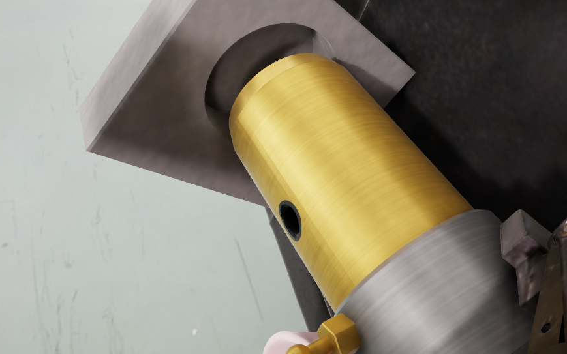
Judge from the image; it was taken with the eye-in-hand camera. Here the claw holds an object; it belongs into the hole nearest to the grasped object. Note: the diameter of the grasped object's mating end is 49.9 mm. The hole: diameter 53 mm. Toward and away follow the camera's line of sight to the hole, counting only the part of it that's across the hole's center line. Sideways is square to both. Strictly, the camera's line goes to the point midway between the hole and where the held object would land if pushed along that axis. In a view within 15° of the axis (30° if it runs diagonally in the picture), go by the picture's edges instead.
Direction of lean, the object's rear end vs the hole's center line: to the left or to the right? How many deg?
Right, 1°
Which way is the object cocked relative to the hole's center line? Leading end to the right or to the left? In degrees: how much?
Left, 1°
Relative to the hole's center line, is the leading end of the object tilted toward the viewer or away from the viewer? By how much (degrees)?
Toward, 11°
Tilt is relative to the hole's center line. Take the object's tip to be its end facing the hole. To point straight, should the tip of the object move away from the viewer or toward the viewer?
away
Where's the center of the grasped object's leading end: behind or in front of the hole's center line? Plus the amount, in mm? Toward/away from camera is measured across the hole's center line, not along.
Behind, 4.3 mm
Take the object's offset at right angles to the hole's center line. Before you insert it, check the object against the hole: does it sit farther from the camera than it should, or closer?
Farther
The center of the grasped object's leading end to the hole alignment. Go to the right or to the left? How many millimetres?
Left, 0.3 mm
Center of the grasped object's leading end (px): (285, 104)
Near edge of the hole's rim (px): (238, 39)
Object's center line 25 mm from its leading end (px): (321, 150)
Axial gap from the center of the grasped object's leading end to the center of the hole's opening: 5.0 mm
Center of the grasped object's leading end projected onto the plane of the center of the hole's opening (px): (280, 97)
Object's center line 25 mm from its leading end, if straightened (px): (315, 145)
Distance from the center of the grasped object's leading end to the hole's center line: 4.3 mm
